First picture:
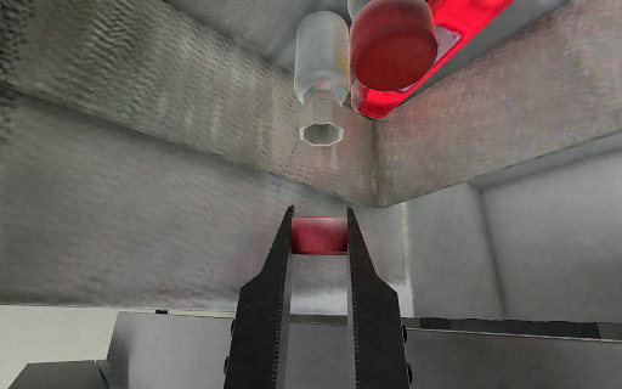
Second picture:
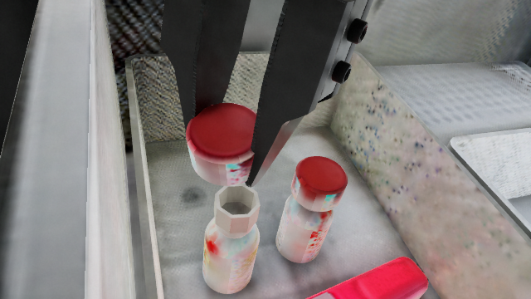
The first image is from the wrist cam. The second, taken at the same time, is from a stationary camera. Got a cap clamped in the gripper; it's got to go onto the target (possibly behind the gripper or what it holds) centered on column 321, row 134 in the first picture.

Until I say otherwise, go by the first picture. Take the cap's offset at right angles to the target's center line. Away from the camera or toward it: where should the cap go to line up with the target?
Toward it
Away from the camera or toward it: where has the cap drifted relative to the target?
Away from it
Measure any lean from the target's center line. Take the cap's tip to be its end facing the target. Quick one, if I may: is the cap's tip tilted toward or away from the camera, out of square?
Toward
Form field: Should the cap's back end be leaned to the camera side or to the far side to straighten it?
The back end should be leaned 12° to the camera side.
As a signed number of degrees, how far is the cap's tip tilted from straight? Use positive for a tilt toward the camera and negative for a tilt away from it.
+12°
